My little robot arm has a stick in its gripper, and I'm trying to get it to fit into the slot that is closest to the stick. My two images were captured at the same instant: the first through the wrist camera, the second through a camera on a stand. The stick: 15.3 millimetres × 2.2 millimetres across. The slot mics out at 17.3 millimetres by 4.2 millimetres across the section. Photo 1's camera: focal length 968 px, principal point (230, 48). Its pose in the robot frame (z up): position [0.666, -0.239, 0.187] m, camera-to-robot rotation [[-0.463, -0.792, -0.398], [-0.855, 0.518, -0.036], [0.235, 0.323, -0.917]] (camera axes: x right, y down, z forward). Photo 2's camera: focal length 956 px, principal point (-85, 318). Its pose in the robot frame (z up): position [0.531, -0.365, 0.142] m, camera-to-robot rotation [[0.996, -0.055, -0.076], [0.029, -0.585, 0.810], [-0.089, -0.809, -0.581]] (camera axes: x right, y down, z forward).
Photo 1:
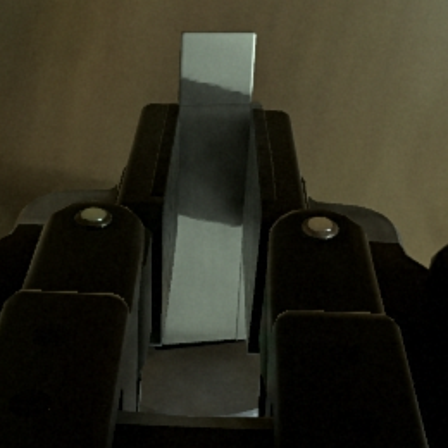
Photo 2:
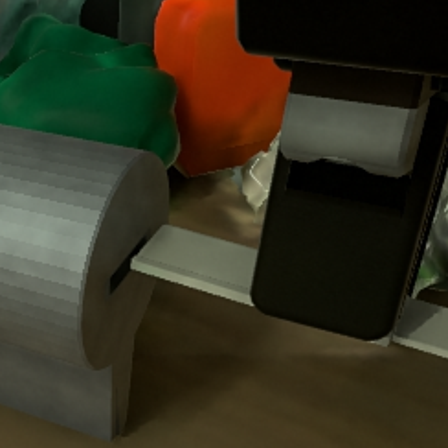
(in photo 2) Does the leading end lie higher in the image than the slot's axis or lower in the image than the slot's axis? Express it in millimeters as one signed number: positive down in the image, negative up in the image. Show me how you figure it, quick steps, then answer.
Leading end at (147, 245), slot at (128, 263)
Gap along the axis ≈ 3.2 mm
Pushed straight in, it lands at (130, 241)
Its miss has a component of 22.3 px up in the image
Scale that way ≈ 5.43 px/mm
Offset = 22.3 / 5.43 = 4.1 mm
Answer: -4.1
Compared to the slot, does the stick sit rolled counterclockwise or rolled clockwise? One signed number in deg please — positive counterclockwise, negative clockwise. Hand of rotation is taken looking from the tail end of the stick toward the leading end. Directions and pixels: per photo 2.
-2
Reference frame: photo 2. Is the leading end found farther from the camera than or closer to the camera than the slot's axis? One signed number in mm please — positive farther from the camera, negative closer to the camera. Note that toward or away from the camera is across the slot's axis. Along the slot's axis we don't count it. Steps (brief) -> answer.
Photo 2: leading end at (147, 245), slot at (128, 263)
Photo 1: leading end at (202, 339), slot at (200, 339)
Let g be the gap along the axis, d the offset away from photo 2's camera, and s the offset downward in photo 2
s ≈ -4.1 mm
In photo 2 it looks 2.5 mm out along the axis: 0.95 g + 0.31 d = 2.5
In photo 1 it looks 0.3 mm across the axis (right is positive): -0.94 d + 0.35 s = 0.3
Solving: g = 3.2 mm, d = -1.8 mm
Answer: -1.8
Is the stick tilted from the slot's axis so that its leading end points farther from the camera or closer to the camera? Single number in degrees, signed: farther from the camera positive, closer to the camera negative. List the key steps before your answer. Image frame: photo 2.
If it were straight, the stick would be seen about 73° from end-on
It's seen about 74° from end-on
Its tail end leans 74 - 73 = 1° farther from the camera, so its leading end points closer to the camera
Answer: -1
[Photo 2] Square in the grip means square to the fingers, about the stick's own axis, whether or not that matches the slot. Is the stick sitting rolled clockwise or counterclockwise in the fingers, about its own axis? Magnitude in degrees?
Counterclockwise, 13°
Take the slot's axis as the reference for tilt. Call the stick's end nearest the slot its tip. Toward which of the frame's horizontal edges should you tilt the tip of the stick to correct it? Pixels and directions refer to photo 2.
Toward the bottom edge
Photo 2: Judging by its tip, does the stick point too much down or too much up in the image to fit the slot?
up
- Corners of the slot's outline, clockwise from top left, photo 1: (151, 337), (243, 327), (249, 340), (155, 351)
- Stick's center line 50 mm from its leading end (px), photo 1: (217, 65)
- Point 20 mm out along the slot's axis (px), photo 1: (205, 241)
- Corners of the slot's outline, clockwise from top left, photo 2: (146, 232), (145, 250), (109, 297), (109, 278)
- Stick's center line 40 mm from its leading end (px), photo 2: (377, 312)
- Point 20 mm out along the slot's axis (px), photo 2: (234, 289)
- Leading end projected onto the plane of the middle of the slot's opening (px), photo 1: (201, 354)
